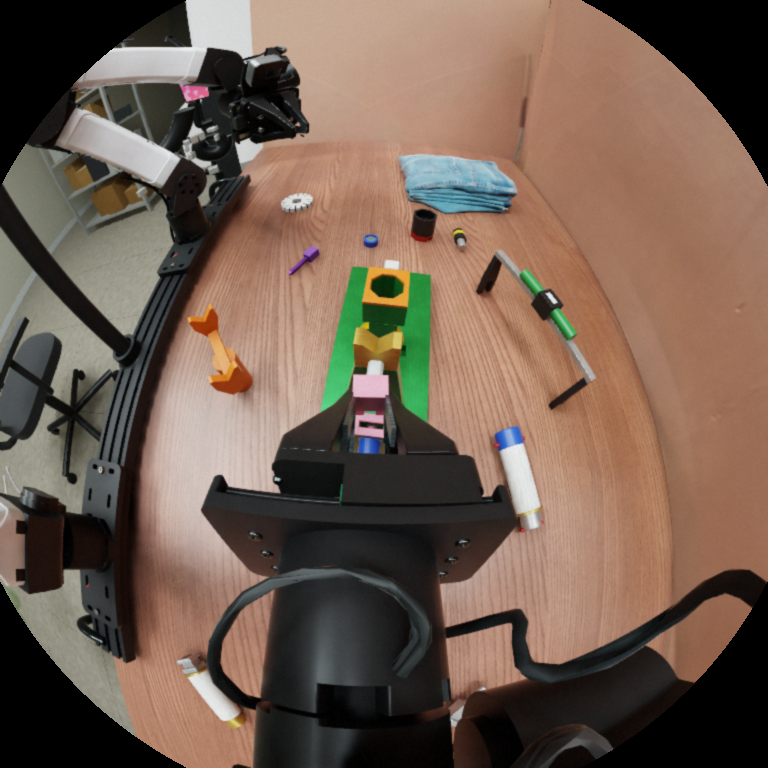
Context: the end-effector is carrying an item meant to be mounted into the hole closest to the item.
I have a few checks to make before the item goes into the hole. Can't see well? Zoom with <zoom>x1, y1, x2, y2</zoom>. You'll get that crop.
<zoom>320, 380, 420, 480</zoom>
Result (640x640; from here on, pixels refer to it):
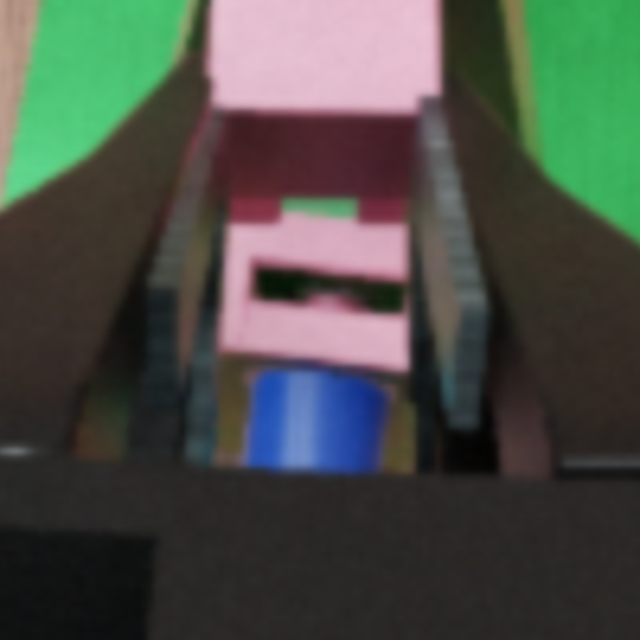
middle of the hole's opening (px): (329, 288)
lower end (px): (318, 213)
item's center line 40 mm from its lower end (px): (323, 60)
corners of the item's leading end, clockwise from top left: (229, 196), (407, 198), (407, 230), (228, 228)
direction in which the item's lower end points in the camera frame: [-0.06, 0.43, 0.90]
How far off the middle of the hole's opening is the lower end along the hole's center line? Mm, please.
Unclear at this size: probably 28 to 54 mm. A closer look would settle it.
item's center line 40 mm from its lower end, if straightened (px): (321, 61)
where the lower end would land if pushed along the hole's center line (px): (315, 336)
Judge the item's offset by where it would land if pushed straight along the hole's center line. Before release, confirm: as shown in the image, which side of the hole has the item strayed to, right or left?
Left
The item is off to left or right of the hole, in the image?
Left
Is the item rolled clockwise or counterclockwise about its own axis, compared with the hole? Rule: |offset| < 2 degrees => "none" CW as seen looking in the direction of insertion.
counterclockwise
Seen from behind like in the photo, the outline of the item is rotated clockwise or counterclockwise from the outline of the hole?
counterclockwise
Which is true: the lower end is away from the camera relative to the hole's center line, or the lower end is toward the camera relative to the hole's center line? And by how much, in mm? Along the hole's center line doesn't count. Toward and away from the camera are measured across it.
toward, 6.8 mm
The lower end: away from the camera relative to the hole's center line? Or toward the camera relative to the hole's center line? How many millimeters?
toward, 6.8 mm
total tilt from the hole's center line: 0 degrees
